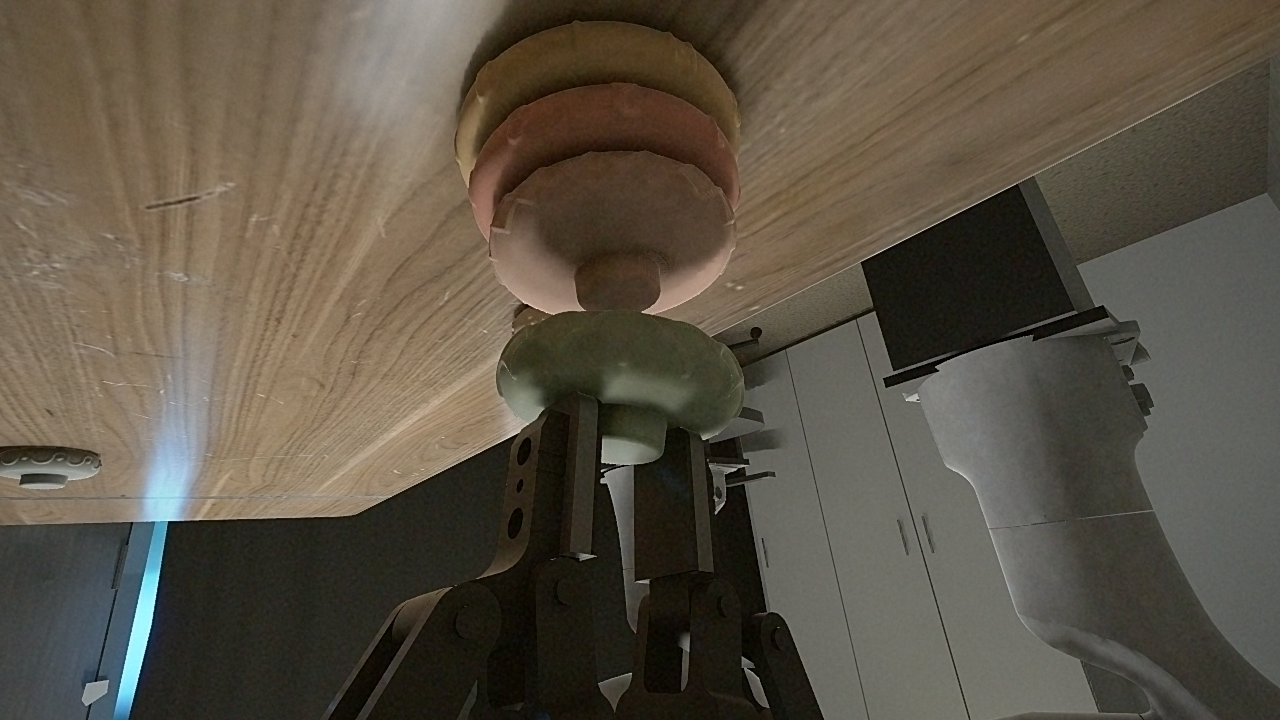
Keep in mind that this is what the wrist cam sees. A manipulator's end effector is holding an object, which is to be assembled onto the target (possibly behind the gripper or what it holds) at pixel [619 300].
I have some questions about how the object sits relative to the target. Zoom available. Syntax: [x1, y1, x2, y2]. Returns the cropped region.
[500, 190, 830, 520]
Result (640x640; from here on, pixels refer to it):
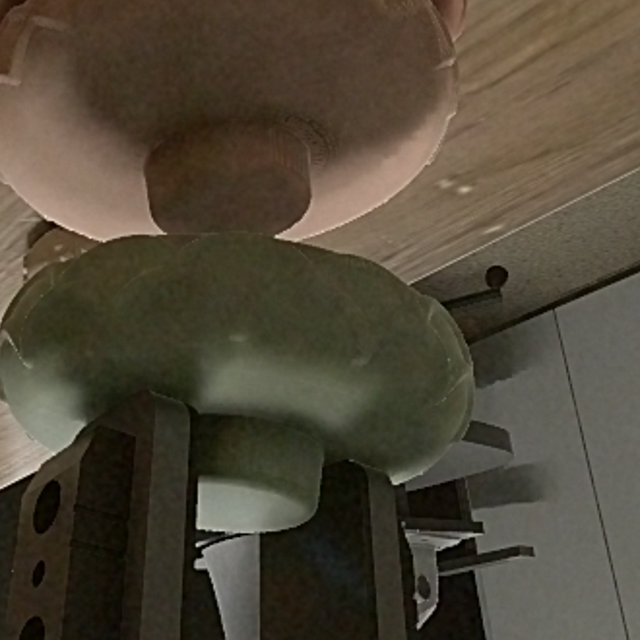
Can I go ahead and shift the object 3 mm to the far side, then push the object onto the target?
No. Tilt the object's tail end 10.2° right and 5.0° to the far side, pivoting on its leading end. Then make that move, and push it straight on.
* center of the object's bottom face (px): (239, 334)
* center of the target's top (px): (231, 214)
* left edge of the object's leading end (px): (28, 322)
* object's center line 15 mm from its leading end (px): (230, 430)
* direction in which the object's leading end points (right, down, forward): [0.07, -0.90, 0.44]
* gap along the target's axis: 22 mm
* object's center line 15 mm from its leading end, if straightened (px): (249, 433)
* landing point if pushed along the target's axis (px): (225, 204)
